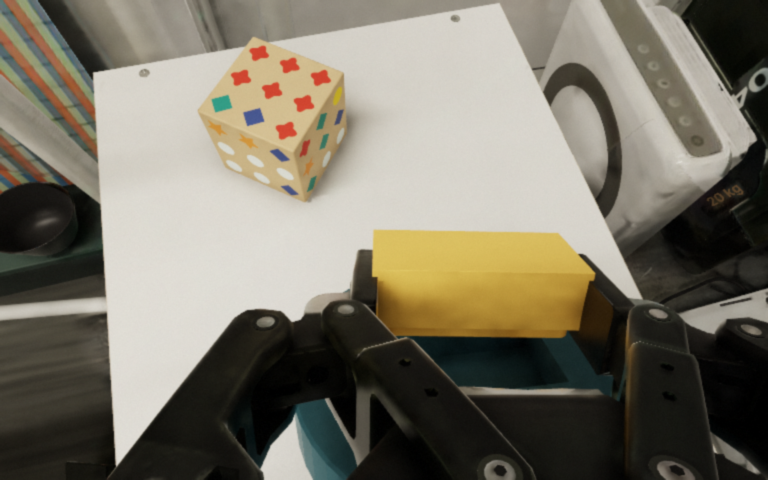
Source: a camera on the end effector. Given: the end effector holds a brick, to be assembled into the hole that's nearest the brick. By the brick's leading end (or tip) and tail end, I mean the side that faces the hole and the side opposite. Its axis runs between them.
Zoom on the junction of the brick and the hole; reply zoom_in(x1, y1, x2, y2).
zoom_in(260, 100, 640, 480)
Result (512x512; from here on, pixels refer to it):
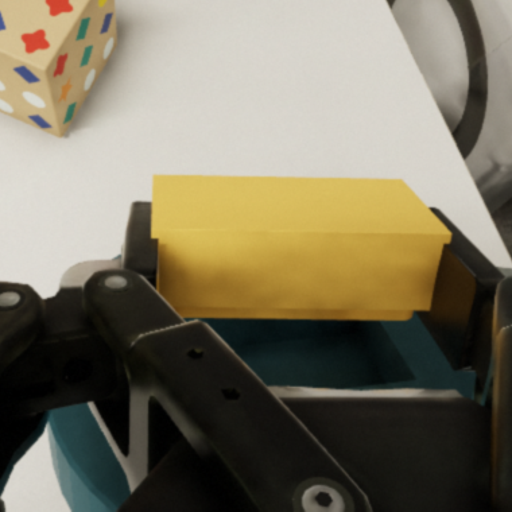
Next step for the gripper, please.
Swing the brick's tail end 8° to the near side, pivoting on its leading end. Twist it 8° counterclockwise, as seen from its tail end. Move the brick 2 mm to the far side. Then guide it straight in.
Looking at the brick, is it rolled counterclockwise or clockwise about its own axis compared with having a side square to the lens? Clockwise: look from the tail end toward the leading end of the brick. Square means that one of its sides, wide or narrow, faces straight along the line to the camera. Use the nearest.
Counterclockwise
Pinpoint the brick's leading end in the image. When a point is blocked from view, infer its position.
(280, 289)
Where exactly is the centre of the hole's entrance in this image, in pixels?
(273, 347)
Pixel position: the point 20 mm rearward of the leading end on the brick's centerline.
(287, 216)
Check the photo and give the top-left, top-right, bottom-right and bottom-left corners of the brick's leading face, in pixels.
(161, 261), (380, 265), (416, 321), (162, 318)
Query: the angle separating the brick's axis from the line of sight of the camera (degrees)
60°
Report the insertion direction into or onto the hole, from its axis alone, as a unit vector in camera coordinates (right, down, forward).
[0.00, 0.86, 0.51]
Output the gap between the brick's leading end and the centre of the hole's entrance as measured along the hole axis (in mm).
22 mm
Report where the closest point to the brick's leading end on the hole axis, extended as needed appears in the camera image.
(280, 283)
